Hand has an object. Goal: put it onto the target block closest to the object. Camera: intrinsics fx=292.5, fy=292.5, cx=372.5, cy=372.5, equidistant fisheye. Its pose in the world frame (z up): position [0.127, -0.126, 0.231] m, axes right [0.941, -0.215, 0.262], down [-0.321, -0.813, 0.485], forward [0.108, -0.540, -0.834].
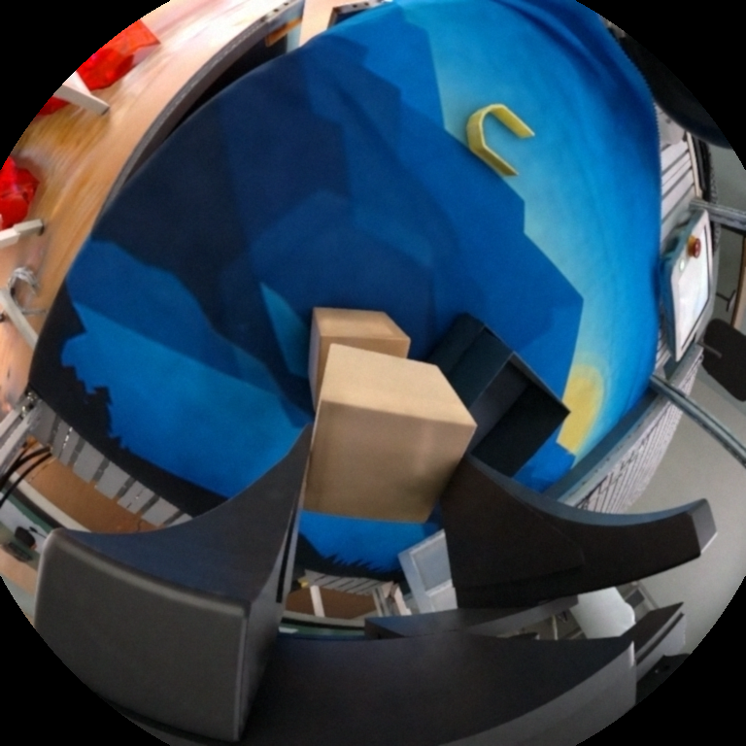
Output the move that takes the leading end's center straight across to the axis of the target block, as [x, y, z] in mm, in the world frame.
[0.9, -4.0, 0.0]
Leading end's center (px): (372,402)
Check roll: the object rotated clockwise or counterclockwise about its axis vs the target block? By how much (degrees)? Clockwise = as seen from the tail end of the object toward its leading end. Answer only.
Clockwise, 6°
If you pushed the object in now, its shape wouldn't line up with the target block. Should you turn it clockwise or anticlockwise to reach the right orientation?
Turn it anticlockwise.
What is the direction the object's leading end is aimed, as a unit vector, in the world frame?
[0.16, -0.15, -0.98]
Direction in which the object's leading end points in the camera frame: [-0.08, -0.40, 0.91]
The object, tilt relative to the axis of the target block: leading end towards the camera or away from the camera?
Away
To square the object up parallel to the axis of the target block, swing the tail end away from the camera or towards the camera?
Away
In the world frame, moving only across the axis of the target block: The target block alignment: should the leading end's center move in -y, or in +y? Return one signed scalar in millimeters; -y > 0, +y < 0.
4.0
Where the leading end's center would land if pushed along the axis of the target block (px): (358,372)
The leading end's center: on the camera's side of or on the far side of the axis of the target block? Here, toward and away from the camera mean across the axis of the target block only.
Camera's side
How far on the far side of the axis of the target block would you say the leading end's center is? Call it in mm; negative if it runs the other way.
-4.1
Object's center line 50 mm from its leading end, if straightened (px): (401,466)
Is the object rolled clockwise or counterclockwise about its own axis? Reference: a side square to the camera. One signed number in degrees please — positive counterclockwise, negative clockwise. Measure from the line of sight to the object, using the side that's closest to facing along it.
-22
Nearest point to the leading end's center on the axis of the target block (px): (375,407)
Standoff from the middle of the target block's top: 35.0 mm
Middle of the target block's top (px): (361,377)
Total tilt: 12°
